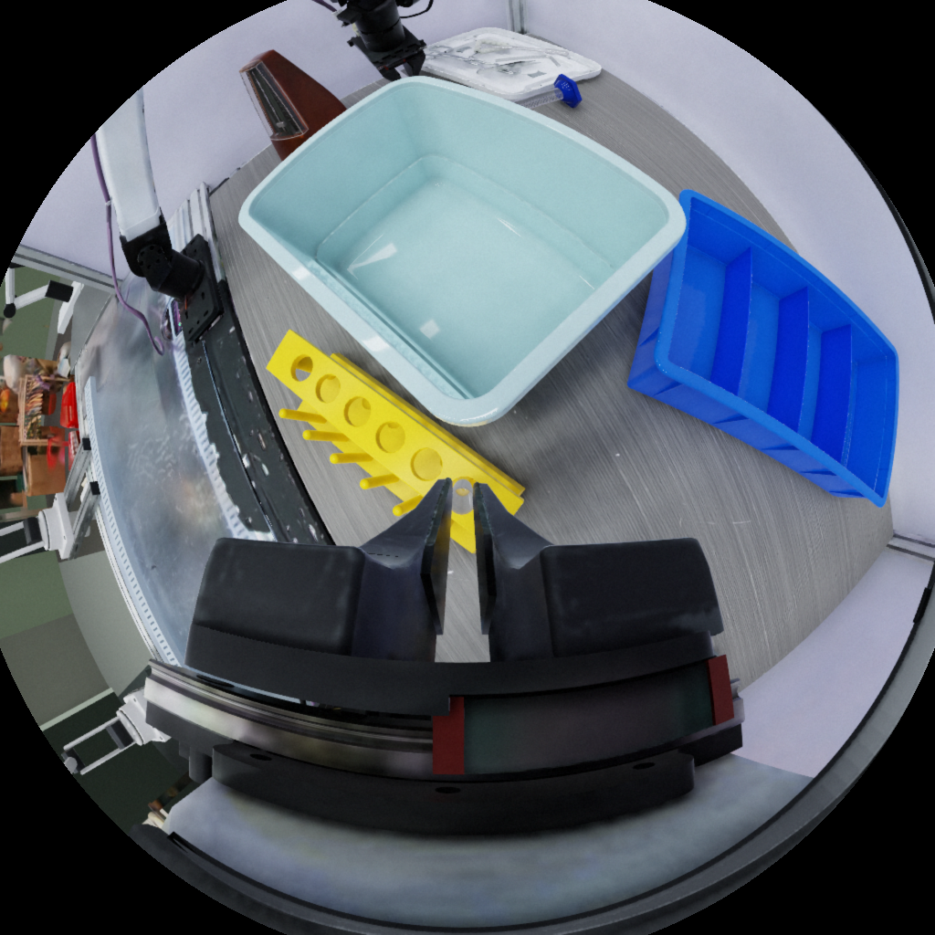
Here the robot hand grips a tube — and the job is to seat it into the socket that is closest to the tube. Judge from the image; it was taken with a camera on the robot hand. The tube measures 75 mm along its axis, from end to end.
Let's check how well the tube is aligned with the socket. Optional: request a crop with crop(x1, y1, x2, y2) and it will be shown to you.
crop(420, 440, 520, 540)
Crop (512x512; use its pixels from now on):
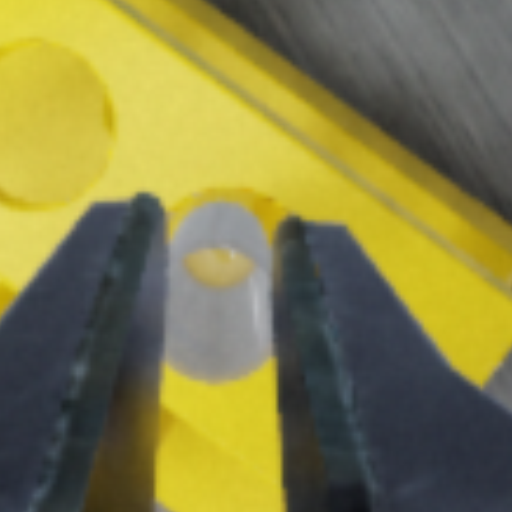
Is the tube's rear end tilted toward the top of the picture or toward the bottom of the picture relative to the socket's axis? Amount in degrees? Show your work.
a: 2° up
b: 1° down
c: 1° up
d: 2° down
Leading end at (220, 244)
50 mm back along its center line: (217, 283)
If it were straight, that would be at (141, 296)
The difference has a component of 14.5 px toward the top of the picture
At about 10.25 px/mm, that's 14.5 / 10.25 = 1.4 mm
Its rear end leans asin(1.4 / 50) = 2° that way, so its leading end points toward the bottom of the picture
Answer: a
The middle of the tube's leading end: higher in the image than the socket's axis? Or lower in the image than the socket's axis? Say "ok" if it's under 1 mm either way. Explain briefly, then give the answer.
Leading end at (220, 244), socket at (228, 273)
Gap along the axis ≈ 5.4 mm
Pushed straight in, it lands at (227, 240)
Its miss has a component of 33.2 px toward the top of the picture
Scale that way ≈ 7.79 px/mm
Offset = 33.2 / 7.79 = 4.3 mm
Answer: higher
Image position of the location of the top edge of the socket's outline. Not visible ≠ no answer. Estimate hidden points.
(228, 188)
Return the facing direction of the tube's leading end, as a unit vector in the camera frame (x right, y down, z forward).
[-0.01, -0.02, 1.00]
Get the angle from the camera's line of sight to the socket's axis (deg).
11°
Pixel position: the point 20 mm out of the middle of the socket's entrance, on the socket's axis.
(202, 293)
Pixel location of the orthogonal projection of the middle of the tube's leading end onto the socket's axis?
(221, 278)
